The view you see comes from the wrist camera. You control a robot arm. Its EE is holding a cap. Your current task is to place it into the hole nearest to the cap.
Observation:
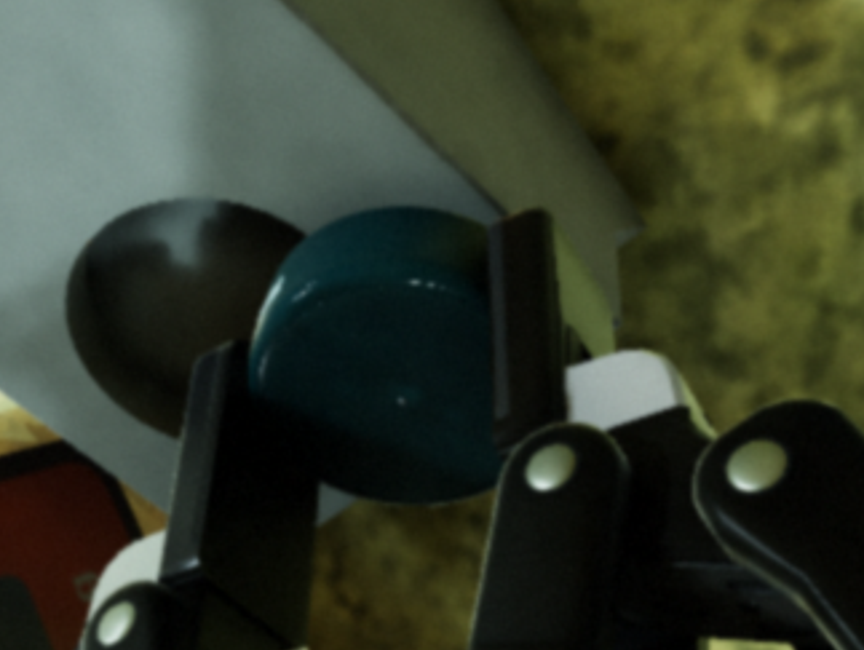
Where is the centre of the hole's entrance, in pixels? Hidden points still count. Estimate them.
(218, 334)
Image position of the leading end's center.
(412, 331)
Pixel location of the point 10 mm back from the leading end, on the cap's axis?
(406, 378)
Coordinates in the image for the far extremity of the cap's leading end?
(376, 435)
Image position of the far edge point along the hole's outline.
(193, 445)
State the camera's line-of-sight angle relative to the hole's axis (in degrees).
39°
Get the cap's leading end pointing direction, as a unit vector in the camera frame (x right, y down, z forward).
[0.09, -0.60, 0.79]
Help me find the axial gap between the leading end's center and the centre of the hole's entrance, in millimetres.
3.0 mm
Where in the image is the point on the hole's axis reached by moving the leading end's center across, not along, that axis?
(213, 347)
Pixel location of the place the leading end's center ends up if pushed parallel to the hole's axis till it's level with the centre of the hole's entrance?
(415, 319)
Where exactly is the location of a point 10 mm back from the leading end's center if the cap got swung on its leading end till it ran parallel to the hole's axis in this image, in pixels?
(405, 376)
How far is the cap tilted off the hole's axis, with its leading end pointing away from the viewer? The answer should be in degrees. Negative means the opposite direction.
-1
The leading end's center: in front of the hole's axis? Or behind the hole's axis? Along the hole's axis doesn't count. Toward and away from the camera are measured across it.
in front
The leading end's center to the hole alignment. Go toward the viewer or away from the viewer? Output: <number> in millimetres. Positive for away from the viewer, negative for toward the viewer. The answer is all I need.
12.1
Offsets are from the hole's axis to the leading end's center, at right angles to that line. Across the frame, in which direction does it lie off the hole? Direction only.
right
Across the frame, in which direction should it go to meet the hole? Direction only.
left
